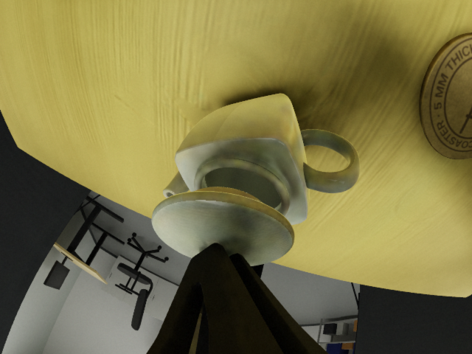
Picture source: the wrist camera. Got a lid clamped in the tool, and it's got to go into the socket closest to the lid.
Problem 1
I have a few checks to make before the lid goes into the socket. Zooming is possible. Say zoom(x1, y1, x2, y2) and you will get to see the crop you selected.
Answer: zoom(150, 90, 320, 260)
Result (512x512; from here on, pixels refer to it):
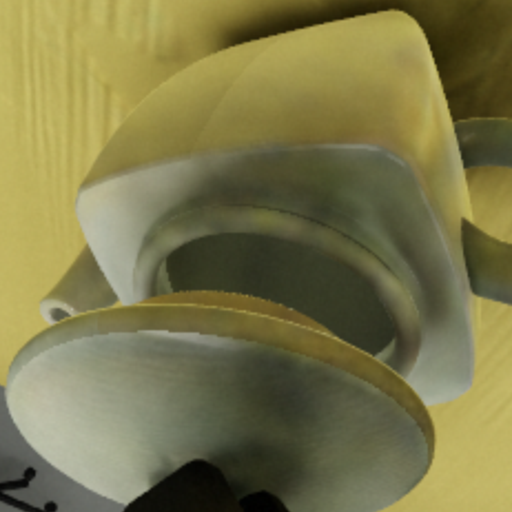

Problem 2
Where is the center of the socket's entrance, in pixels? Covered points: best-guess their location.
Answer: (268, 331)

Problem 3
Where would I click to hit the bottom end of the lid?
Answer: (227, 374)

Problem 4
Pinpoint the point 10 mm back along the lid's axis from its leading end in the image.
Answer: (216, 438)

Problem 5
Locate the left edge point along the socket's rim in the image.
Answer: (148, 288)

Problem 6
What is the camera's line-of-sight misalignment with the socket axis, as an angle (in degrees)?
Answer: 53 degrees

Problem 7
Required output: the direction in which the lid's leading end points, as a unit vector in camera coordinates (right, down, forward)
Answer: [0.11, -0.73, 0.67]

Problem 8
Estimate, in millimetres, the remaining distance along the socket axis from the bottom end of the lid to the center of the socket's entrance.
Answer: 14.6 mm

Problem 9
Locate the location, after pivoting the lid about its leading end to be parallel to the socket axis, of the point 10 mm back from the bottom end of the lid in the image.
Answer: (204, 435)

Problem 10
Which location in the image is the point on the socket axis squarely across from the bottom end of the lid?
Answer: (242, 406)

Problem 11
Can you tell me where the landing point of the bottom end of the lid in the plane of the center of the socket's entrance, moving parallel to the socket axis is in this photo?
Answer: (256, 297)

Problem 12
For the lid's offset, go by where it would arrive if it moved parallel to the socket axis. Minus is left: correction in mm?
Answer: 3.5 mm

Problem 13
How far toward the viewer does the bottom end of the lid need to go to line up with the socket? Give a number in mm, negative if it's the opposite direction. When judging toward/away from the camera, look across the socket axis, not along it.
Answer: -7.0

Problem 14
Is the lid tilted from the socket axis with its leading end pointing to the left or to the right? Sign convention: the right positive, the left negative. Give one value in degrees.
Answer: -9

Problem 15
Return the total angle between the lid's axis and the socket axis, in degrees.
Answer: 9 degrees
